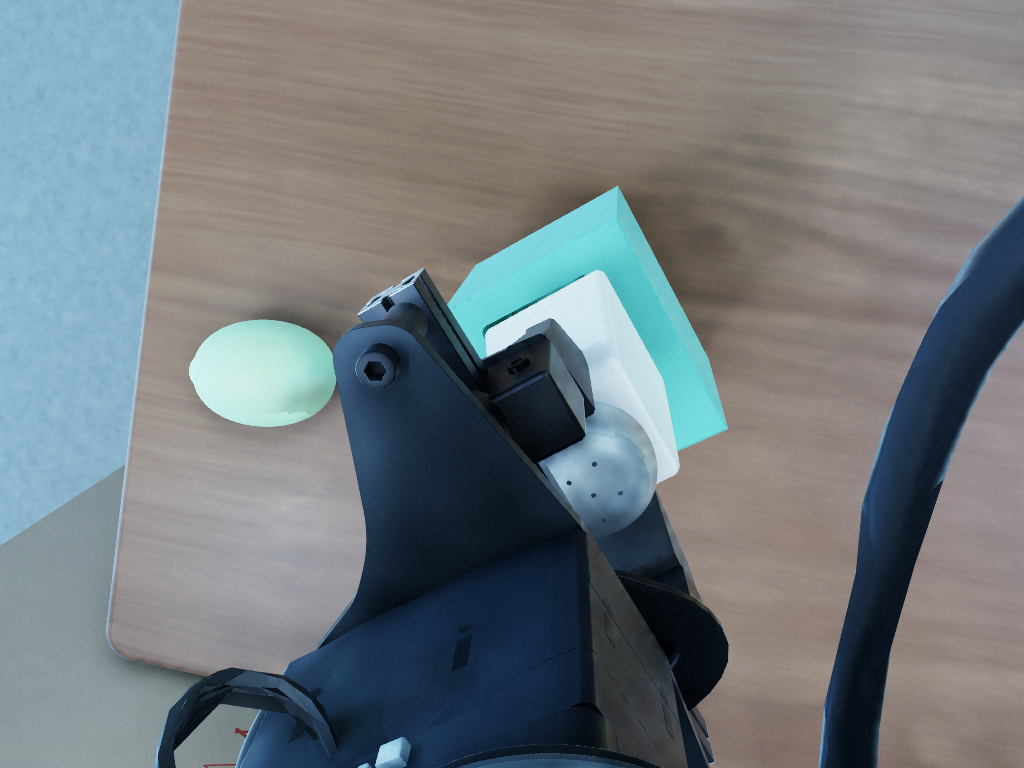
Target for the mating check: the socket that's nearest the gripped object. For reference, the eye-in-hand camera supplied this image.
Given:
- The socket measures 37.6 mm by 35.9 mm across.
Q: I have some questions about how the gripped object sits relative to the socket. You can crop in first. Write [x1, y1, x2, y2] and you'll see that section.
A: [470, 130, 880, 540]
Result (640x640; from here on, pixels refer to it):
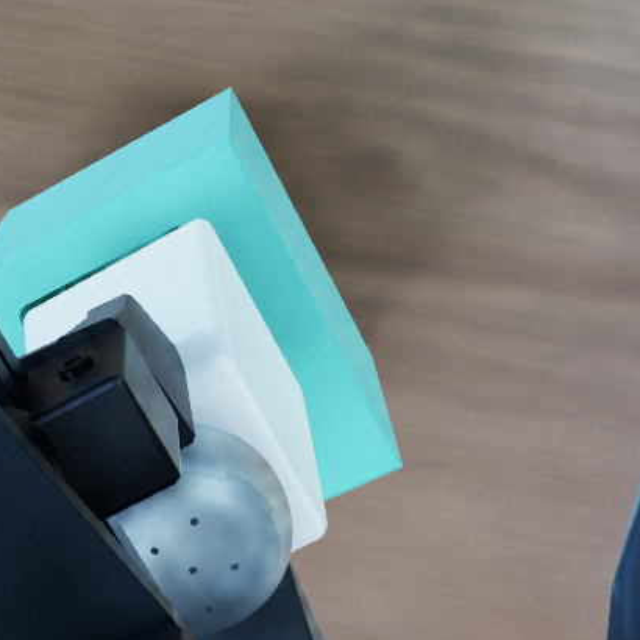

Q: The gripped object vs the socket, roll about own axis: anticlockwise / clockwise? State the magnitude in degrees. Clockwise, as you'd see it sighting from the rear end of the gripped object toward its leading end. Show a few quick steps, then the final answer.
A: Across its leading end, its midline runs from [74, 402] to [256, 306]
Matched to the socket, that would run from [74, 402] to [256, 306]
So it's rolled about 0°
=> 0°

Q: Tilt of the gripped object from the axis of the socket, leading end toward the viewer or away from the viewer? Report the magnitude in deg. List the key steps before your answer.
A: If it were straight, the gripped object would be seen about 21° from end-on
It's seen about 20° from end-on
Its rear end leans 21 - 20 = 1° toward the viewer, so its leading end points away from the viewer
=> 1° away

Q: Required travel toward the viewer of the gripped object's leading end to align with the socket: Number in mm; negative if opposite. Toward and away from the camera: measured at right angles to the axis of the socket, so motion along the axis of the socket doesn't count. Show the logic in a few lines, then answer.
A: Leading end at [163, 355], socket at [148, 353]
Gap along the axis ≈ 17.8 mm
Pushed straight in, it lands at [169, 321]
Its miss has a component of 35.3 px toward the viewer
Scale that way ≈ 5.14 px/mm
Offset = 35.3 / 5.14 = 6.9 mm
=> -6.9

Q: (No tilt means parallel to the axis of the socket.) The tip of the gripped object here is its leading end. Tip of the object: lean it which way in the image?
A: Right

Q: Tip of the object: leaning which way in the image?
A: Left

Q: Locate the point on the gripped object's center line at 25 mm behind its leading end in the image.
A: [170, 410]

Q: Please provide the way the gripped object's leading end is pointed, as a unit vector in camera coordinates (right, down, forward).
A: [0.03, -0.36, 0.93]

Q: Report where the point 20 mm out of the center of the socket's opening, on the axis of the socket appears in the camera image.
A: [140, 394]

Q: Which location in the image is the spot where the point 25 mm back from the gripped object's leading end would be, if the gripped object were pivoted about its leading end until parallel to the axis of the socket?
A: [154, 413]

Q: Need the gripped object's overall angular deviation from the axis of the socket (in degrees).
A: 6
